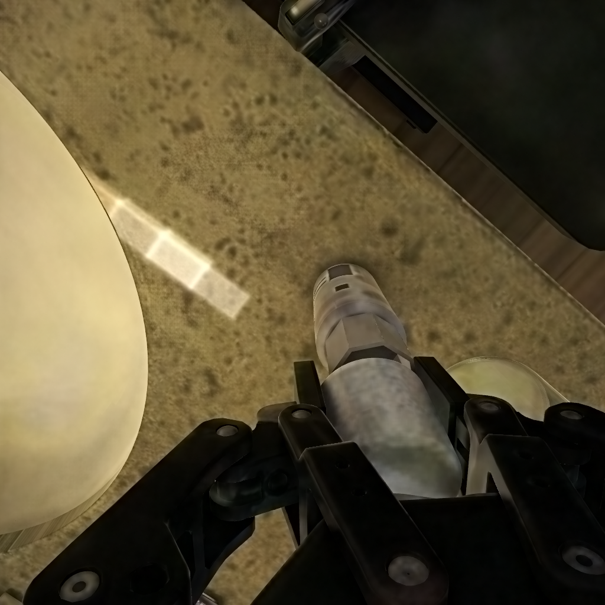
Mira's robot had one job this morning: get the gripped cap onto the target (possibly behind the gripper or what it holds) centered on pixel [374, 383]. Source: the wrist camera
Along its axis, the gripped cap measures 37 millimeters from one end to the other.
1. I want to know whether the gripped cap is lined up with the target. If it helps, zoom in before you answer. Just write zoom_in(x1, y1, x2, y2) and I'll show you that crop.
zoom_in(270, 310, 480, 520)
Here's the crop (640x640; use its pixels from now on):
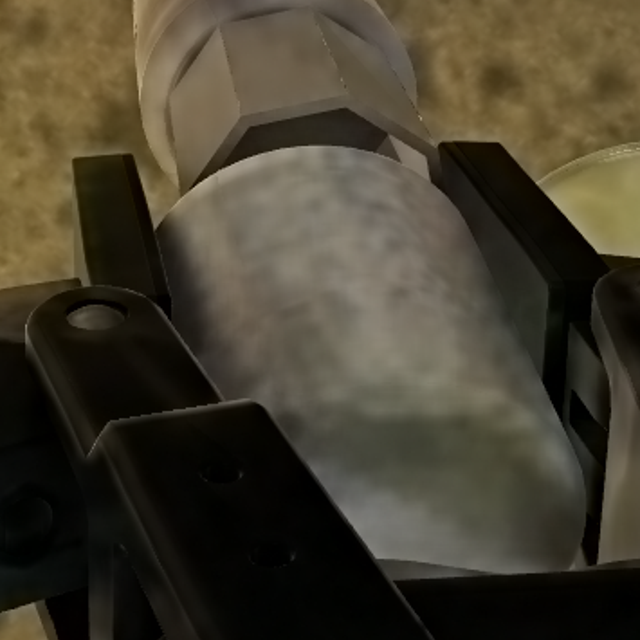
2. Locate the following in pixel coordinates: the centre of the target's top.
(318, 223)
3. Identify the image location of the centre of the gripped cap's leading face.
(303, 275)
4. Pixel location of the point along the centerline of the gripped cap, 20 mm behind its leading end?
(342, 408)
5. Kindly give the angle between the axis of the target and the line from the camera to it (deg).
25.9
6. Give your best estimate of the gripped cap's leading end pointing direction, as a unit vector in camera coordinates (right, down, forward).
[-0.06, -0.44, 0.90]
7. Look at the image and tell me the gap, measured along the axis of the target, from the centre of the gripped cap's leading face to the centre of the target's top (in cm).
0.6
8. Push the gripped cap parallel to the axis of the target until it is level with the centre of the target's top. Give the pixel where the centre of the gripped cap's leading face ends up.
(296, 250)
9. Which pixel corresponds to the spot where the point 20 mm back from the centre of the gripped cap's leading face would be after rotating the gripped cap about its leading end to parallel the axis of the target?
(331, 375)
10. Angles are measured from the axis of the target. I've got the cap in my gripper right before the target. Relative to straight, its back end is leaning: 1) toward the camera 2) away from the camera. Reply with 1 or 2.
2
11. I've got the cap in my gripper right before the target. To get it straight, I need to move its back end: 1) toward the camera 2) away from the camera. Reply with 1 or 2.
1
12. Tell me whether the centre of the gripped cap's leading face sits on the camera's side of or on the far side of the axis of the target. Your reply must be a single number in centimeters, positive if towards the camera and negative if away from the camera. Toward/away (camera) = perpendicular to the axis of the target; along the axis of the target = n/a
-0.2
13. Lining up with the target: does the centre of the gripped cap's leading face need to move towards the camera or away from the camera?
Towards
